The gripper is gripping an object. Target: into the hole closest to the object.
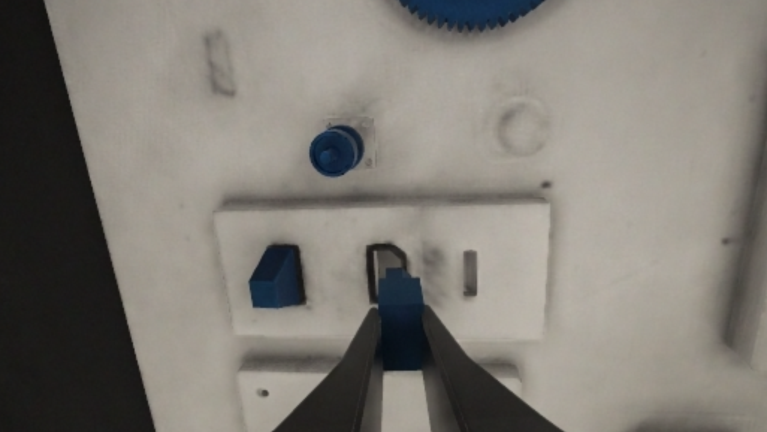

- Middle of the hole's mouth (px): [387, 274]
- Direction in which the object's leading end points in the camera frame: [0.00, -0.37, 0.93]
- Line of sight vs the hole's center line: 24°
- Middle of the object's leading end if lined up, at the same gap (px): [382, 291]
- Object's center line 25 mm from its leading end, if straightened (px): [390, 330]
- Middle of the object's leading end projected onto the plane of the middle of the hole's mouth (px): [402, 273]
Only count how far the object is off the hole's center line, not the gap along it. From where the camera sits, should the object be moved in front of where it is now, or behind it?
behind
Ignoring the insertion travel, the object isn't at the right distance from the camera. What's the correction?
Move it farther from the camera.
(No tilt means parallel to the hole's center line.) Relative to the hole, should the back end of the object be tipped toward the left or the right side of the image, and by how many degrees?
Toward the left side, 8 degrees
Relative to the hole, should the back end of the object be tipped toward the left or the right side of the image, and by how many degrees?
Toward the left side, 8 degrees
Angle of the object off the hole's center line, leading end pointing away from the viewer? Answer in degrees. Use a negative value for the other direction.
-1
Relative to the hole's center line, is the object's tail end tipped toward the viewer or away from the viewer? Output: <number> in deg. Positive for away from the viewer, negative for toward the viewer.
1
